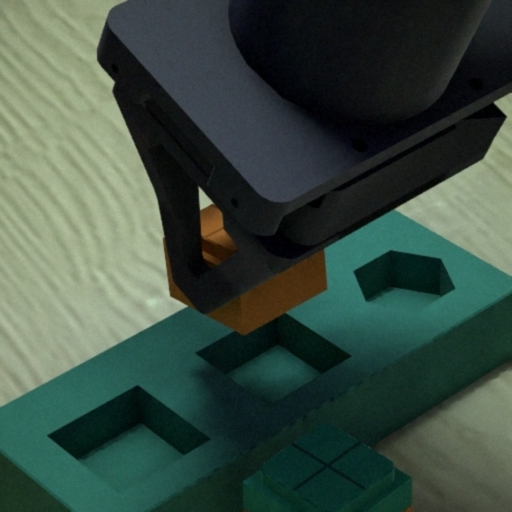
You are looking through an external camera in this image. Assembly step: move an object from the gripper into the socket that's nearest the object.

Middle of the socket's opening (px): [273, 354]
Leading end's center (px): [248, 292]
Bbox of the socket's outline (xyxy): [194, 307, 352, 405]
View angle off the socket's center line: 52°
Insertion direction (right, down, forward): [0.03, 0.82, 0.58]
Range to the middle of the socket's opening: 57.2 cm
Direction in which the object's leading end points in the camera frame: [0.09, 0.86, 0.50]
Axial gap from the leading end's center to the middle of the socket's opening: 29 mm
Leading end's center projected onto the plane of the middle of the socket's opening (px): [251, 373]
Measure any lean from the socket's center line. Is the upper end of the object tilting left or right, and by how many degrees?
Left, 3 degrees
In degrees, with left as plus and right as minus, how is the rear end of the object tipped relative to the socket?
+3°
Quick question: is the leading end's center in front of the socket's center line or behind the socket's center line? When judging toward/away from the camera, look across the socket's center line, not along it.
In front
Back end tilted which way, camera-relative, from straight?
Away from the camera.
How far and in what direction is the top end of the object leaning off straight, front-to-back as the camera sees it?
5° away from the camera
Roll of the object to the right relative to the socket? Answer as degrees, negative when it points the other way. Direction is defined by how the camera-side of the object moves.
1
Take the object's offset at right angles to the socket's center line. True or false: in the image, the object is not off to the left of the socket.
False
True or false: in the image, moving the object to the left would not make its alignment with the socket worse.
False
